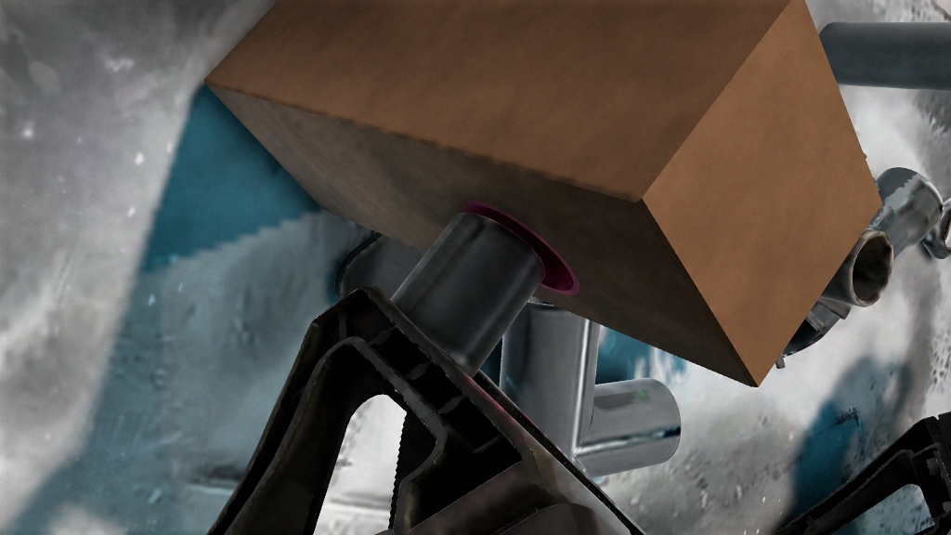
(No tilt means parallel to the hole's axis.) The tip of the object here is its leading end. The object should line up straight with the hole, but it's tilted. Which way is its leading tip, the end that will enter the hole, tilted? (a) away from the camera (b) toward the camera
a

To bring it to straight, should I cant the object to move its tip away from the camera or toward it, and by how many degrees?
Tip toward the camera, 5°

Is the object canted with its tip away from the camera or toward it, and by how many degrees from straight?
Tip away from the camera, 5°

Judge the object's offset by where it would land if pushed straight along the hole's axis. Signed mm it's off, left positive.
3 mm

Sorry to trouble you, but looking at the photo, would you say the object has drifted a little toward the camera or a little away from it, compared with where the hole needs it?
away

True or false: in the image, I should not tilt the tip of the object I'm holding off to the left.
True
